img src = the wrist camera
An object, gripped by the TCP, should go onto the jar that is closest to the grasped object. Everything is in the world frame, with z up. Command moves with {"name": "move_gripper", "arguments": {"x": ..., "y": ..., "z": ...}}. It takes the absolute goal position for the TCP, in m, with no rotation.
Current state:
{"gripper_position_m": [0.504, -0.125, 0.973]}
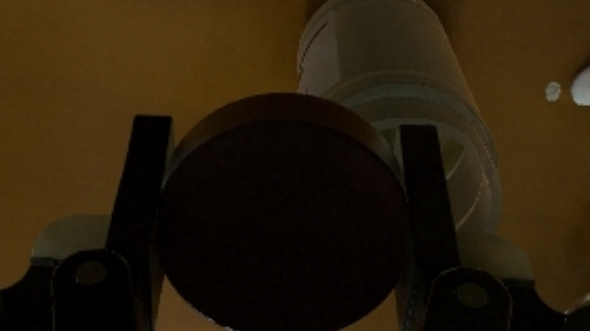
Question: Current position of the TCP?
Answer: [0.504, -0.125, 0.973]

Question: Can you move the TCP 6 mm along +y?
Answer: {"name": "move_gripper", "arguments": {"x": 0.504, "y": -0.119, "z": 0.973}}

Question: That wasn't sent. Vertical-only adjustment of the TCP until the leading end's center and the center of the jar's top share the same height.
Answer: {"name": "move_gripper", "arguments": {"x": 0.504, "y": -0.125, "z": 0.962}}
